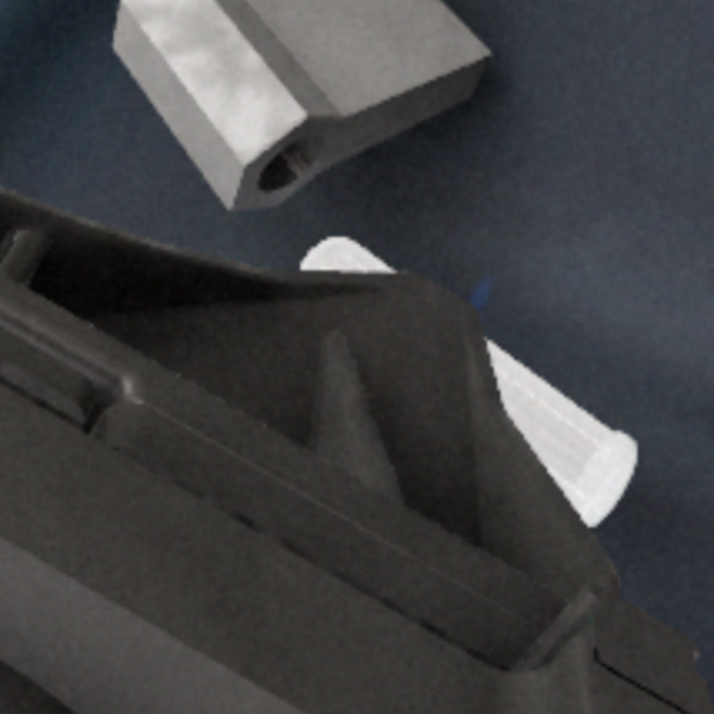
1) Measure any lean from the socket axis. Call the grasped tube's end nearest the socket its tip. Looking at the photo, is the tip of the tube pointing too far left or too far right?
It's pointing too far left.
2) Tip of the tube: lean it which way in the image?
Right
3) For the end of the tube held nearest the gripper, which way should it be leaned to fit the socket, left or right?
left
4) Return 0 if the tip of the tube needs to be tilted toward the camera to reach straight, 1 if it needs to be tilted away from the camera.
1
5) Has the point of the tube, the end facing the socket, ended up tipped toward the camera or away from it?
Toward the camera
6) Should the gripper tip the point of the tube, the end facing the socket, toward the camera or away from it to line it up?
Away from it
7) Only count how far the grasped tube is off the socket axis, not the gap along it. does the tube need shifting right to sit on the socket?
yes
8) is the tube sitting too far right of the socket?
no
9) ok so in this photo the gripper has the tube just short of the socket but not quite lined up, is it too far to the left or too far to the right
too far to the left
